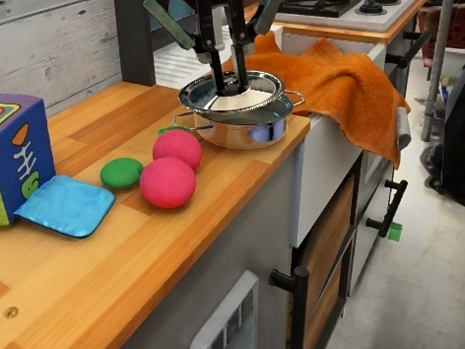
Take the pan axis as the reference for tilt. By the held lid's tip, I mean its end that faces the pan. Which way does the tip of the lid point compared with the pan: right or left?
Right
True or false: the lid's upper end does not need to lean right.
false
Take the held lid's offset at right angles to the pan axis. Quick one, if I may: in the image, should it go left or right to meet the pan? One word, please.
right
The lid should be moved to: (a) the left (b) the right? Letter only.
b
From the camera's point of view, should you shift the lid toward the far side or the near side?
The far side
